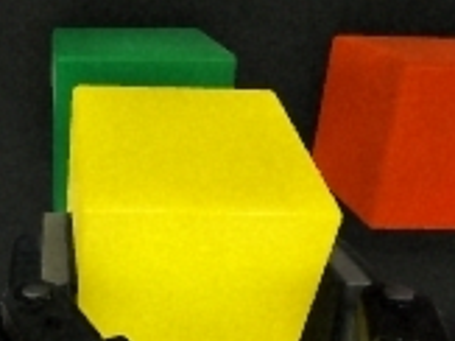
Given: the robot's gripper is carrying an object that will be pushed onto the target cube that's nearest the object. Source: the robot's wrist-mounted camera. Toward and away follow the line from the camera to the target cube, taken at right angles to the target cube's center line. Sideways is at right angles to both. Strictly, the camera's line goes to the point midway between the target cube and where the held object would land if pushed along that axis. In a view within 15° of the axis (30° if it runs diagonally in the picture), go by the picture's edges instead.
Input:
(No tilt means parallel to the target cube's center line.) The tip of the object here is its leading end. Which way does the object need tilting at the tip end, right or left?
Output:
Left

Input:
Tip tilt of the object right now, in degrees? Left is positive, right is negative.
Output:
-7°

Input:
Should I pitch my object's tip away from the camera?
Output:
Yes.

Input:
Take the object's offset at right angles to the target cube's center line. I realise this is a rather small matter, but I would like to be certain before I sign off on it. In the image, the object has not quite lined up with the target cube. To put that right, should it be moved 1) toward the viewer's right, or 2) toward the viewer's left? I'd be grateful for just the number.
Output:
2

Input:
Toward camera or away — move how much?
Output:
4 mm toward the camera.
